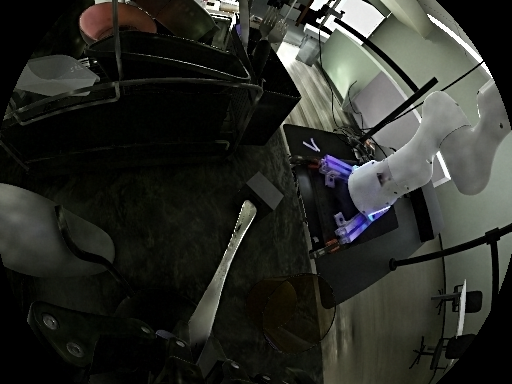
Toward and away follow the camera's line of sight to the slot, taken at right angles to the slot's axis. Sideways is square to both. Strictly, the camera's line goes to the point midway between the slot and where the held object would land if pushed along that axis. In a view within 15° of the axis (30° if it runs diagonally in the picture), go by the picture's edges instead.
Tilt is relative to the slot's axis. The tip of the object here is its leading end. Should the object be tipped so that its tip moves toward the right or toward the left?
Its tip should move toward the right.

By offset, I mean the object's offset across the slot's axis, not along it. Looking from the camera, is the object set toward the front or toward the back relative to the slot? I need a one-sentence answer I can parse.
It is set toward the front.

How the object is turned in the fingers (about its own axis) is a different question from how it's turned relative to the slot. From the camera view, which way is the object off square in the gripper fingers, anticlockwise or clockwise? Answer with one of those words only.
clockwise

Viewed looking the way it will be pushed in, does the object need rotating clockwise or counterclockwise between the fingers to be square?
counterclockwise

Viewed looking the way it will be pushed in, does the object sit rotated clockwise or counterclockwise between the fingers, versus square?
clockwise

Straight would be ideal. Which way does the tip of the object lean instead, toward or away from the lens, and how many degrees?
Away from the lens, 12°
